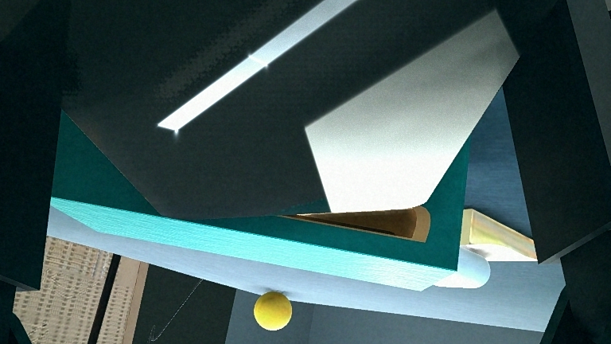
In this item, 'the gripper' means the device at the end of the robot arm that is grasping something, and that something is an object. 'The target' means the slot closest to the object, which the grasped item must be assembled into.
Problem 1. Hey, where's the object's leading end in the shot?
[294, 202]
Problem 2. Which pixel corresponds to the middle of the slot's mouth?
[291, 200]
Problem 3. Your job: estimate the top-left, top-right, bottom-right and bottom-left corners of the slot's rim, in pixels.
[173, 164], [418, 207], [413, 238], [165, 194]
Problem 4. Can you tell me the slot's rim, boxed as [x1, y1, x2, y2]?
[165, 164, 418, 238]
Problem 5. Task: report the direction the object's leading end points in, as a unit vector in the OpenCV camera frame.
[0.01, 0.34, 0.94]
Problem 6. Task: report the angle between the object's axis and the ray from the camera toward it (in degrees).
16.9
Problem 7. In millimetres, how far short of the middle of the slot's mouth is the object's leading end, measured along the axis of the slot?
Hard to tell from nearly end-on: roughly 0 to 12 mm. A side view would settle it.
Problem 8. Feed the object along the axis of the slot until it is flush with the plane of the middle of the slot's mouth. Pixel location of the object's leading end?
[294, 209]
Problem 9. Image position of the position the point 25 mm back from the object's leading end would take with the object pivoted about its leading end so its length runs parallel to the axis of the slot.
[291, 176]
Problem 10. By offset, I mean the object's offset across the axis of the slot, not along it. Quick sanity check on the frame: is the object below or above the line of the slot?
Below
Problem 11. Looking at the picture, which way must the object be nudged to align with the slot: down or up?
Up
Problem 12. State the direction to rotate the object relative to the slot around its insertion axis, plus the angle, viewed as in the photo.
clockwise, 13.4°
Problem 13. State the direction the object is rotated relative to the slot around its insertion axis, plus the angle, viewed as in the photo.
counterclockwise, 13.4°
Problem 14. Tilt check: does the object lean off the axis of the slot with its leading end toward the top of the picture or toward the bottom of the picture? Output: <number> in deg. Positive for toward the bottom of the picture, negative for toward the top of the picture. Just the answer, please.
+2.4
